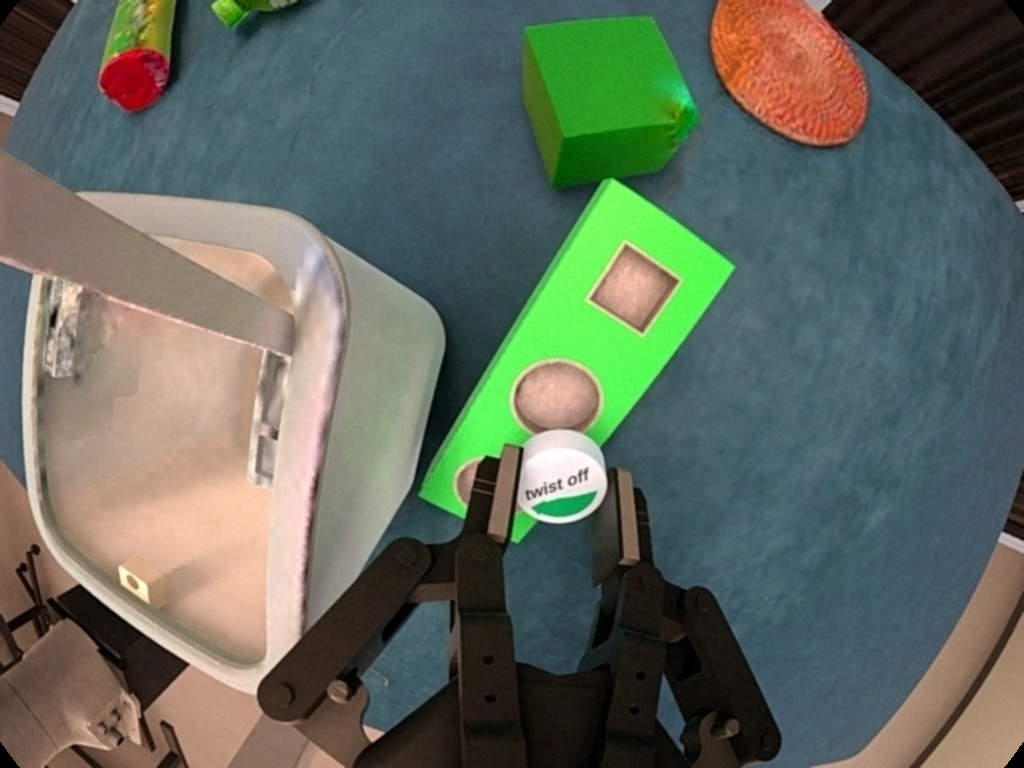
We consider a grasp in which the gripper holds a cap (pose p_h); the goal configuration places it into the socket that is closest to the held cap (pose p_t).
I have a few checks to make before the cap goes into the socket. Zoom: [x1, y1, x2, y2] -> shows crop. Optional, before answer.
[450, 330, 650, 530]
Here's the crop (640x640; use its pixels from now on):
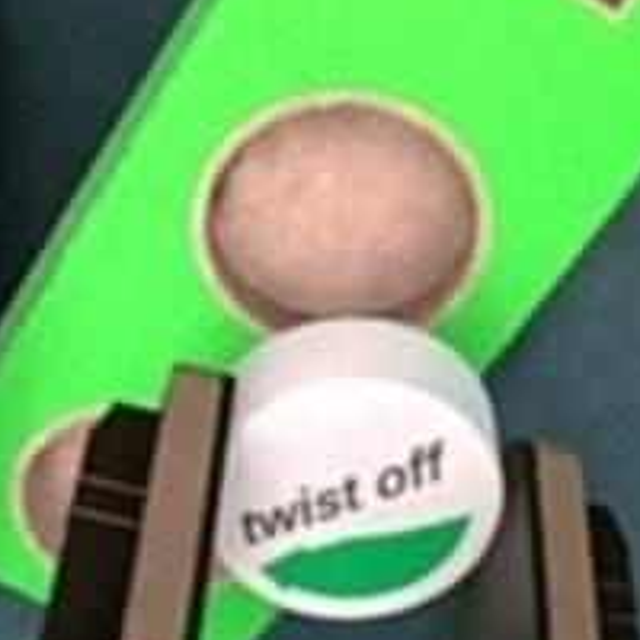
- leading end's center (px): (349, 443)
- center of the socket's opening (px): (341, 230)
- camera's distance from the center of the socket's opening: 17.3 cm
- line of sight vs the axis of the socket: 28°
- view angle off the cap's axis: 35°
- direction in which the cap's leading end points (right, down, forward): [0.05, -0.40, 0.92]
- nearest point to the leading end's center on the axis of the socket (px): (341, 346)
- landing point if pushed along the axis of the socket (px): (348, 319)
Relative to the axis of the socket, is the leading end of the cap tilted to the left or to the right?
left
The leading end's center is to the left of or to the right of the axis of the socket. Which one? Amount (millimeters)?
0.8 mm right
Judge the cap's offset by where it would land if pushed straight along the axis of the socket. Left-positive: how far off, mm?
-0.8 mm
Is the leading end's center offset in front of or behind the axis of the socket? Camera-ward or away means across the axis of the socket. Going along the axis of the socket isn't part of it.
behind
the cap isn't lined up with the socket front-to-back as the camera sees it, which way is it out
back, away from the camera
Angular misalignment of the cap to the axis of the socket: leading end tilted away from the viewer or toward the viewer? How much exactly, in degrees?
2° away
